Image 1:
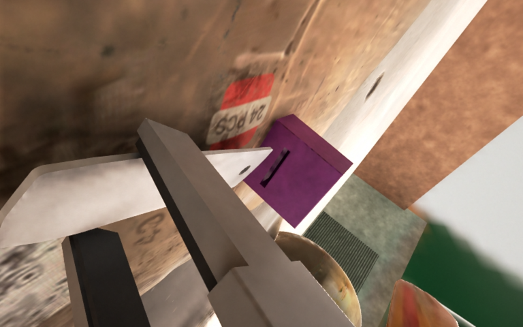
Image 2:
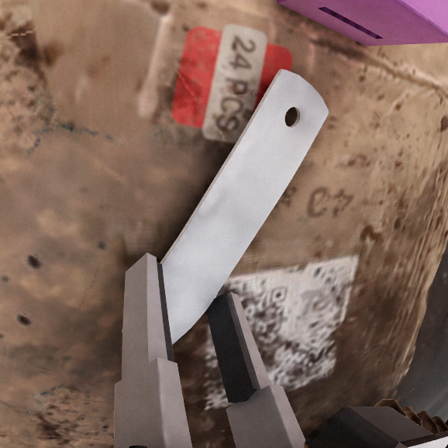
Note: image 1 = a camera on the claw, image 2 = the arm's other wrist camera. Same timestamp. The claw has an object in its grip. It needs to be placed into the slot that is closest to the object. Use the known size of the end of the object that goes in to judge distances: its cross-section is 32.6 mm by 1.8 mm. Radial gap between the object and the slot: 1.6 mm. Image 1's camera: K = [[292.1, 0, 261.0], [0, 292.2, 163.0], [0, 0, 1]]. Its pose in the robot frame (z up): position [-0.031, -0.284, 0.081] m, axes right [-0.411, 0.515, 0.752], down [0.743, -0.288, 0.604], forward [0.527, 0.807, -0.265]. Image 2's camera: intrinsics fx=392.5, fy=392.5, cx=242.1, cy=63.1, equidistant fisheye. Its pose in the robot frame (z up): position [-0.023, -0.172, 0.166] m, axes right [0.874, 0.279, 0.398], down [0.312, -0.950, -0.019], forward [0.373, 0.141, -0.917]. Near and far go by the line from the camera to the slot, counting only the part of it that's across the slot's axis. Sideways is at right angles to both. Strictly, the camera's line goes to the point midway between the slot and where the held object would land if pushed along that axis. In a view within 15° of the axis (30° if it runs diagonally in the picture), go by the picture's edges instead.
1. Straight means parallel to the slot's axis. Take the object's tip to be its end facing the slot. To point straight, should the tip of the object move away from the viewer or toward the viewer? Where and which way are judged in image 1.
toward
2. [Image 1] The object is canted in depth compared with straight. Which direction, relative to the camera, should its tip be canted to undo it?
Toward the camera
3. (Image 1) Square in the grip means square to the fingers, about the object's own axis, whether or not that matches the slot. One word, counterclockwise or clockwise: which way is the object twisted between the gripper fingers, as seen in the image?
clockwise
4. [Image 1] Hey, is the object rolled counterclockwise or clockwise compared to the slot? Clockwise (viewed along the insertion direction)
clockwise
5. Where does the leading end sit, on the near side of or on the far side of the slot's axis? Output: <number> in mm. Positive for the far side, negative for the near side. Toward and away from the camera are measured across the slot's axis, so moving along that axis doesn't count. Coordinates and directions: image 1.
-9.1
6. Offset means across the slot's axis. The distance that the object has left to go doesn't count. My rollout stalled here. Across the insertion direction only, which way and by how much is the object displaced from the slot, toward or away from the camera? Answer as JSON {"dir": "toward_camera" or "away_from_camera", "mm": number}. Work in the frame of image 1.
{"dir": "toward_camera", "mm": 9.1}
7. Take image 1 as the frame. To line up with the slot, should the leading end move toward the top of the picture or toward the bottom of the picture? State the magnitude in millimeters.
7.0 mm down
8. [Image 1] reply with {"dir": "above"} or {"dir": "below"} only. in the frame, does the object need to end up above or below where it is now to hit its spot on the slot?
{"dir": "below"}
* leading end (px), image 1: [253, 167]
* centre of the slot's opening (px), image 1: [274, 168]
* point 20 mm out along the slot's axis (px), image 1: [258, 178]
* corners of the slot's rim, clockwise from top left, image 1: [284, 146], [290, 151], [264, 188], [259, 183]
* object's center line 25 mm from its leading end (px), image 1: [234, 171]
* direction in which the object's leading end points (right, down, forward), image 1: [0.36, -0.06, 0.93]
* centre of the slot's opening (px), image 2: [352, 23]
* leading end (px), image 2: [310, 85]
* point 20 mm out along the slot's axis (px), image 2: [341, 69]
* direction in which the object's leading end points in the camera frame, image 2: [0.52, -0.81, 0.26]
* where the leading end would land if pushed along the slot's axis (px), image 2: [328, 14]
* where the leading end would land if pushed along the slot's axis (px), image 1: [278, 153]
